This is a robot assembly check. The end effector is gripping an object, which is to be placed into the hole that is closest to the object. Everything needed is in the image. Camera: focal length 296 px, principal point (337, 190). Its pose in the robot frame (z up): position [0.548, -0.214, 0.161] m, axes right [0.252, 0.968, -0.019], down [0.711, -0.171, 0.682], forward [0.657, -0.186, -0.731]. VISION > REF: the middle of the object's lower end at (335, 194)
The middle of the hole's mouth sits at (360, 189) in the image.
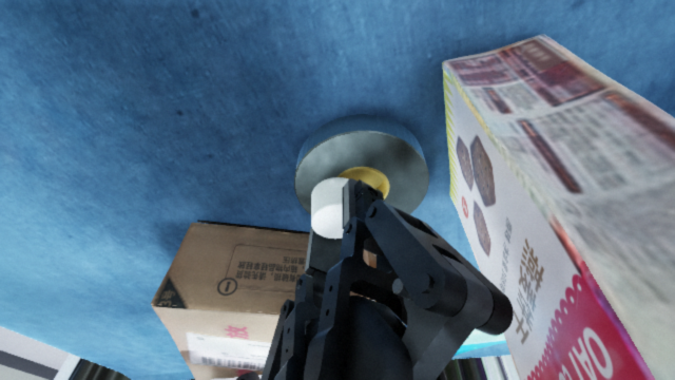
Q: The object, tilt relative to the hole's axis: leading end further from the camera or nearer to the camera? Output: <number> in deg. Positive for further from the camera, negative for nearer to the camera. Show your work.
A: Leading end at (335, 194)
20 mm back along its center line: (338, 218)
If it were straight, that would be at (334, 217)
The difference has a component of 1.1 px further from the camera
At about 1.12 px/mm, that's 1.1 / 1.12 = 1.0 mm
Its tail end leans asin(1.0 / 20) = 3° that way, so its leading end points nearer to the camera
Answer: -3
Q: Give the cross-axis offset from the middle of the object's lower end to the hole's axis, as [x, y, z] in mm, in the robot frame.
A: [3.5, 16.2, 0.0]
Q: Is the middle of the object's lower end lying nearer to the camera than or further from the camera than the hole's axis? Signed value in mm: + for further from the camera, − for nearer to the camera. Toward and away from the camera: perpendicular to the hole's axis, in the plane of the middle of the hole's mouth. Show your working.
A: Leading end at (335, 194), hole at (360, 189)
Gap along the axis ≈ 4.6 mm
Pushed straight in, it lands at (335, 189)
Its miss has a component of 0.2 px further from the camera
Scale that way ≈ 1.12 px/mm
Offset = 0.2 / 1.12 = 0.2 mm
Answer: +0.2
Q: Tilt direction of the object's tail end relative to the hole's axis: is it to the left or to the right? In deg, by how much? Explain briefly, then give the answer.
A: Leading end at (335, 194)
20 mm back along its center line: (338, 218)
If it were straight, that would be at (334, 217)
The difference has a component of 4.2 px to the right
At about 1.67 px/mm, that's 4.2 / 1.67 = 2.5 mm
Its tail end leans asin(2.5 / 20) = 7° that way, so its leading end points to the left
Answer: Right, 7°
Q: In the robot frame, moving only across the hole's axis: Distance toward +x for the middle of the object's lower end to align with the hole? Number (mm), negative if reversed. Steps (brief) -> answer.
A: Move to the right ≈ 16.6 mm, along [0.22, 0.98, 0.00]
Move further from the camera ≈ -0.2 mm, along [0.98, -0.22, 0.00]
x: 16.6 × 0.22 + -0.2 × 0.98 = 3.5 mm
Answer: +3.5
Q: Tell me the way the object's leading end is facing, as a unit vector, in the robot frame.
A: [-0.08, -0.11, -0.99]
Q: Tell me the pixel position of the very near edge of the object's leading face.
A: (334, 176)
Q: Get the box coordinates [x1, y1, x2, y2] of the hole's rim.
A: [334, 168, 387, 207]
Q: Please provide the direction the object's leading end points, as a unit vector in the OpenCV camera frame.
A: [-0.11, -0.71, 0.69]
